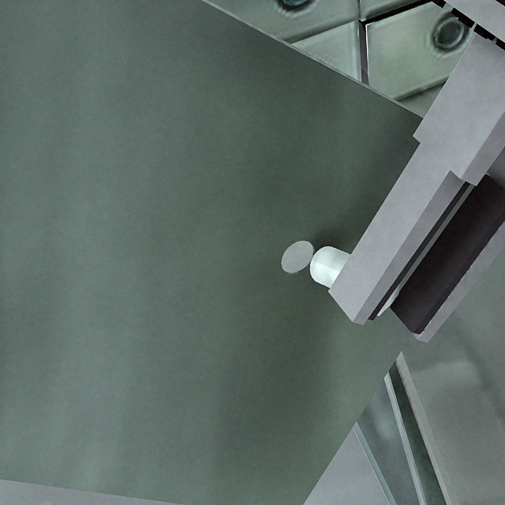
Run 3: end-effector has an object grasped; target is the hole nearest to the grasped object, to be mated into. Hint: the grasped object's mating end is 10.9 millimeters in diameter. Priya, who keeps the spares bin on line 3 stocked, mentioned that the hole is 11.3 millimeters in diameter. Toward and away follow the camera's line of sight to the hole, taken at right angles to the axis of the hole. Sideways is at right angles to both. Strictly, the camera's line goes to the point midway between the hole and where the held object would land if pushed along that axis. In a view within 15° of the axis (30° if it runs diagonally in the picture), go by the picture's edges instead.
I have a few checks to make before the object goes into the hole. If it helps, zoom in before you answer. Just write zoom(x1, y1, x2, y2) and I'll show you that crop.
zoom(240, 180, 360, 300)
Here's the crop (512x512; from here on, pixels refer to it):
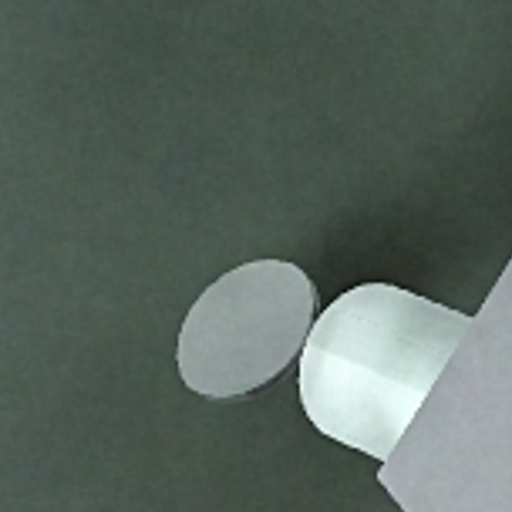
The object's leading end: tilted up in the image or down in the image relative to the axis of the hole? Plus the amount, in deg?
down, 13°
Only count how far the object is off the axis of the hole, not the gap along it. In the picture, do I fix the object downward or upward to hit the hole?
Fix it downward in the picture.
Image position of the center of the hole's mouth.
(248, 331)
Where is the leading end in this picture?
(357, 359)
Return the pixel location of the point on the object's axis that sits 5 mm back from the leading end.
(403, 379)
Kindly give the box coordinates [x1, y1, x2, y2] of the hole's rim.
[176, 259, 319, 402]
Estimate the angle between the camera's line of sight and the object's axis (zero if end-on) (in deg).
42°
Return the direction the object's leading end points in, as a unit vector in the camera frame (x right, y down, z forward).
[-0.56, -0.25, 0.79]
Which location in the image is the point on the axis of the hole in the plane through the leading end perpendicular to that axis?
(322, 403)
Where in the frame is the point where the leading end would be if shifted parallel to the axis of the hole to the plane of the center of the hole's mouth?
(283, 288)
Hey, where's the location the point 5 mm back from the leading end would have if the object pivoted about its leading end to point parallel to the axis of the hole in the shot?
(396, 396)
